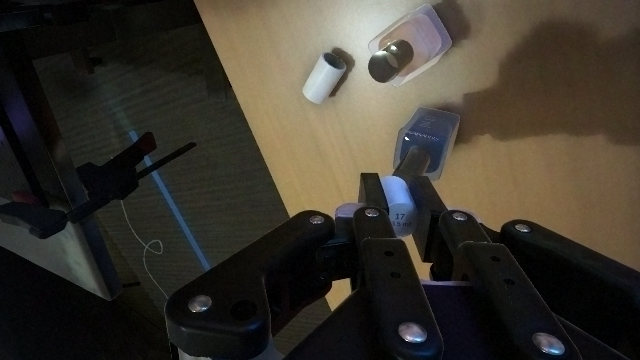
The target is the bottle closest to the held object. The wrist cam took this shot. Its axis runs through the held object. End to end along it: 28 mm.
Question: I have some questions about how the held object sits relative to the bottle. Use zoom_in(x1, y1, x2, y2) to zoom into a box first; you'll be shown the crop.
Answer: zoom_in(330, 160, 440, 270)
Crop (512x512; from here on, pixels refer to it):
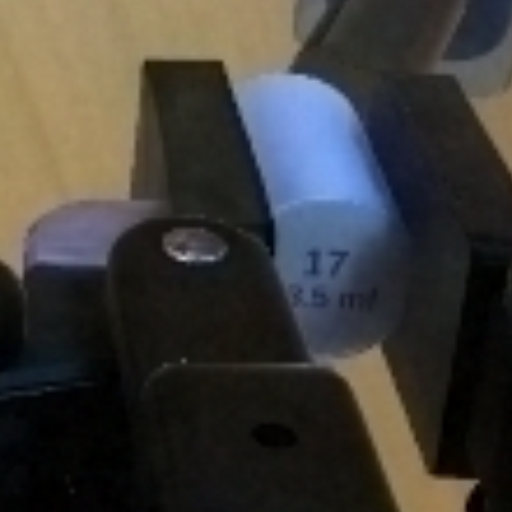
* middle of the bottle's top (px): (346, 98)
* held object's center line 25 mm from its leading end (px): (318, 269)
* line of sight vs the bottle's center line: 33°
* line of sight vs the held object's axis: 26°
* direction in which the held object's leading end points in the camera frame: [0.03, -0.39, 0.92]
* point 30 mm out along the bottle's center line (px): (253, 259)
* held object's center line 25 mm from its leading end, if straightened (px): (194, 290)
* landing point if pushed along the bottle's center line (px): (299, 117)
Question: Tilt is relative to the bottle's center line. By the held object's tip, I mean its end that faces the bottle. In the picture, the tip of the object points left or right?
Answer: left
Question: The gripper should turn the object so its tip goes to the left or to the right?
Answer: So the tip goes to the right.
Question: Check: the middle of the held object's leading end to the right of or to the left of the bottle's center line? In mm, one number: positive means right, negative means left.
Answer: -3
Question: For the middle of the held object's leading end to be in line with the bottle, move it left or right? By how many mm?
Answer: right, 3 mm
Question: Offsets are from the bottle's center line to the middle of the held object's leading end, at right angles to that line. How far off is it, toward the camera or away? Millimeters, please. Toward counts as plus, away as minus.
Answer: -5 mm
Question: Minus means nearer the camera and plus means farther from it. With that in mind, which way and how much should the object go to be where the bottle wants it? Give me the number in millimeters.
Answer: -5 mm
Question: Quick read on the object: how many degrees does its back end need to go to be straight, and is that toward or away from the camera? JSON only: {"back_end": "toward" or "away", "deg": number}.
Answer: {"back_end": "away", "deg": 18}
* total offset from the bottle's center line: 6 mm
